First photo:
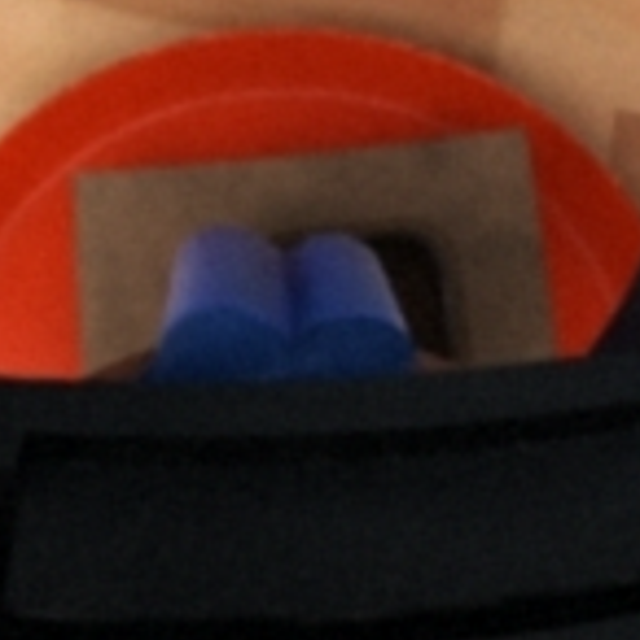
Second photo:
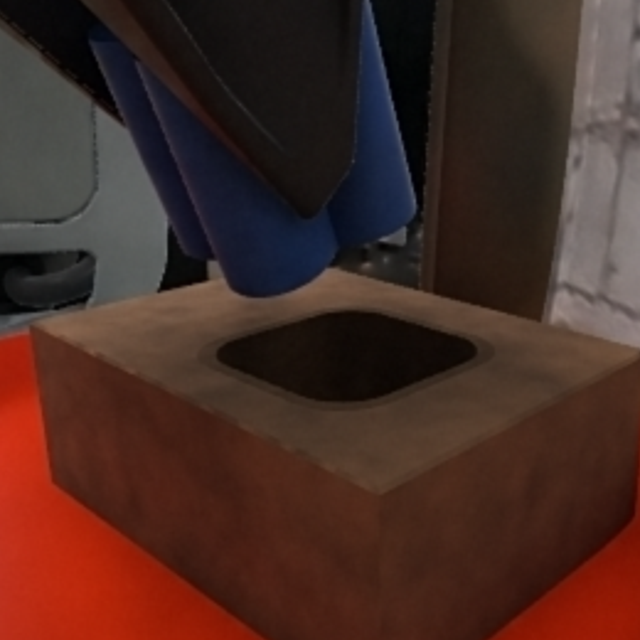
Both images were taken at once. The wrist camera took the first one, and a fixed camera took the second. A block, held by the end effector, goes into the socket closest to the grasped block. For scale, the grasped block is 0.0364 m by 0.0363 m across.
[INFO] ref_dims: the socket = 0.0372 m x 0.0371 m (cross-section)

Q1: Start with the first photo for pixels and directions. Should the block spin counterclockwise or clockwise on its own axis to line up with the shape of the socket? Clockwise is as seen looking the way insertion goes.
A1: counterclockwise
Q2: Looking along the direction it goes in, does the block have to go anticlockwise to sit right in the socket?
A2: Yes
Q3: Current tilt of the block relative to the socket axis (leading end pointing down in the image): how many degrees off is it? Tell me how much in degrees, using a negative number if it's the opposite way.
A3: -22
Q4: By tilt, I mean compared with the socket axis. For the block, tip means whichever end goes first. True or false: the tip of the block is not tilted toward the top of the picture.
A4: False
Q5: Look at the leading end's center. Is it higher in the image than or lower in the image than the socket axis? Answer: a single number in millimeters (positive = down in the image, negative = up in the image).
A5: -0.7
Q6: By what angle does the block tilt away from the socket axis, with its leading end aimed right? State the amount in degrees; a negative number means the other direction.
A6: -6
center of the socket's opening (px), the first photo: (359, 325)
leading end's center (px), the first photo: (273, 323)
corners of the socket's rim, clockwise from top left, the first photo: (256, 243), (443, 223), (464, 404), (272, 425)
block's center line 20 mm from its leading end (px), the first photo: (277, 370)
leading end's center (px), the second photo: (297, 224)
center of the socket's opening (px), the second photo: (347, 350)
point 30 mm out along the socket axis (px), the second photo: (344, 174)
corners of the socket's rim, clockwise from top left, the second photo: (193, 351), (352, 305), (499, 348), (340, 413)
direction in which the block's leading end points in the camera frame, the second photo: [0.20, 0.78, 0.60]
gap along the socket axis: 19.5 mm
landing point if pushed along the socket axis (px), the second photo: (301, 328)
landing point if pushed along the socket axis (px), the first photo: (282, 322)
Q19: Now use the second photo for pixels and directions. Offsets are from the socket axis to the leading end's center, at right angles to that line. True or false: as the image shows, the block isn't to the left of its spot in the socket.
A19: False
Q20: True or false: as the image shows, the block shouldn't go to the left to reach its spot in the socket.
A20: True
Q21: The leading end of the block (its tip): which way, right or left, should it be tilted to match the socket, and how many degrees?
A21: Left, 14°
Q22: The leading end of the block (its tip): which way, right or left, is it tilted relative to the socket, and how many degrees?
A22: Right, 14°
